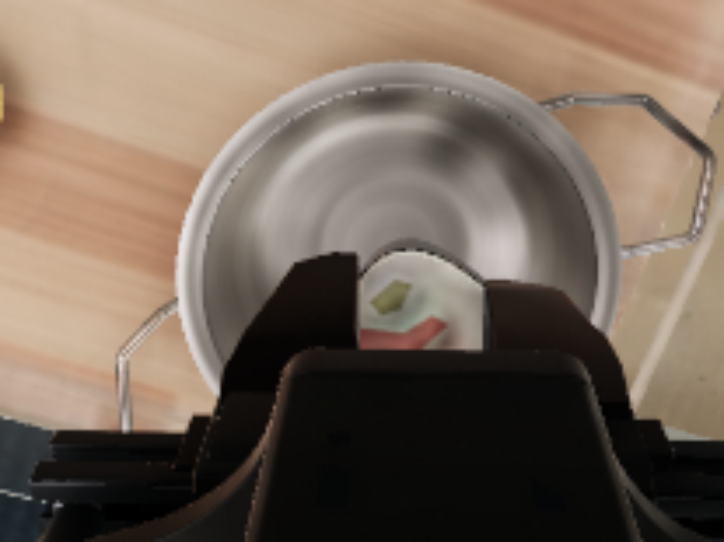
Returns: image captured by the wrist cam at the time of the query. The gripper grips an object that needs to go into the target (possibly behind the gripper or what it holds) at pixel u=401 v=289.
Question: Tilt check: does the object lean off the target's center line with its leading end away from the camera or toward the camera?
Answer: Away
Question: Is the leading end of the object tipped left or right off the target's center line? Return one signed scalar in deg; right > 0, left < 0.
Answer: +2
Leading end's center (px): [413, 331]
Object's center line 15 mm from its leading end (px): [413, 347]
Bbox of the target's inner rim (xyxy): [202, 89, 599, 465]
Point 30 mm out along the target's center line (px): [413, 344]
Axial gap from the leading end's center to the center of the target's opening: 23 mm
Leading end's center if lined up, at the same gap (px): [410, 330]
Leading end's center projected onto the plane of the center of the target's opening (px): [404, 290]
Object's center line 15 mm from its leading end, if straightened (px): [420, 364]
